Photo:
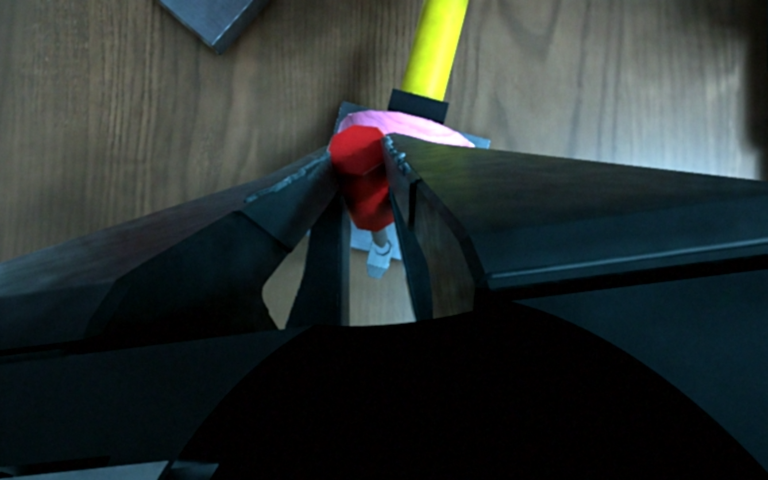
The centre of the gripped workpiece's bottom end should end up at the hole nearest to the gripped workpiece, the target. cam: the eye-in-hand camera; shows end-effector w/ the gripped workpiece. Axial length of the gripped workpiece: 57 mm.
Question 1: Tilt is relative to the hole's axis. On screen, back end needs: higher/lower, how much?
Lower, 22°

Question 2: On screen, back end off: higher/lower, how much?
Higher, 22°

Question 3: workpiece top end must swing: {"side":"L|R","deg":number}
{"side":"R","deg":5}

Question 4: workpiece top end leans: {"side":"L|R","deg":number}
{"side":"L","deg":5}

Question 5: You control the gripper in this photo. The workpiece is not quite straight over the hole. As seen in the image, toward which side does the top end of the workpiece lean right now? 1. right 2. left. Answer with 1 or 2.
2
